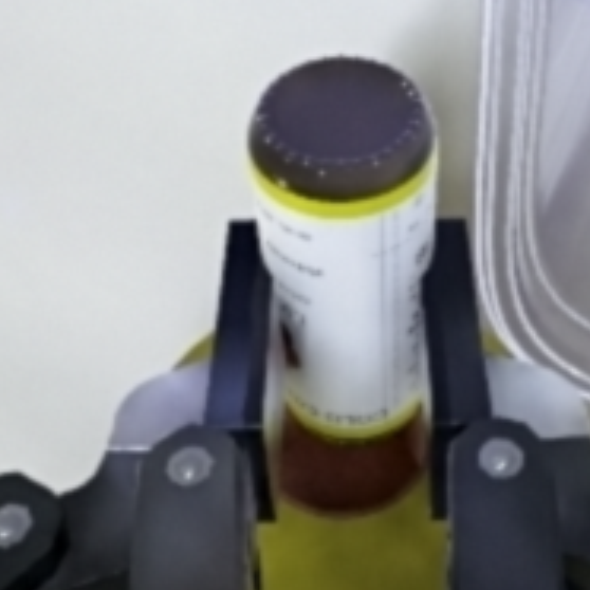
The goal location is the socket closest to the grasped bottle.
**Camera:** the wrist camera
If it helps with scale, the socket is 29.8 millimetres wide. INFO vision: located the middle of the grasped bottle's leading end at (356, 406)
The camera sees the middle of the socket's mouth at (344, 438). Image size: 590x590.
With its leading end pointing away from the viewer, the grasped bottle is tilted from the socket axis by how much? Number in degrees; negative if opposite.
6

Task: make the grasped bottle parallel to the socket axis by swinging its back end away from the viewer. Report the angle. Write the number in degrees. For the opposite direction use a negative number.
6

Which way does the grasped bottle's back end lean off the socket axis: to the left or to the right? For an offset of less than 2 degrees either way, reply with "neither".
neither

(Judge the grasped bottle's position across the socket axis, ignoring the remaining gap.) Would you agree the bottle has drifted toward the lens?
Yes

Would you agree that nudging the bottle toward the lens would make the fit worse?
Yes

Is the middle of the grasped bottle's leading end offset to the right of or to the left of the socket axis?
right

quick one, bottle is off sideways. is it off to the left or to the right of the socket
to the right
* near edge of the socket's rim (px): (347, 512)
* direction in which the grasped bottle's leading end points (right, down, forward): [0.00, 0.69, 0.72]
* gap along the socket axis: 12.1 mm
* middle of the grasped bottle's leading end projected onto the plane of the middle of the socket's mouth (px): (358, 447)
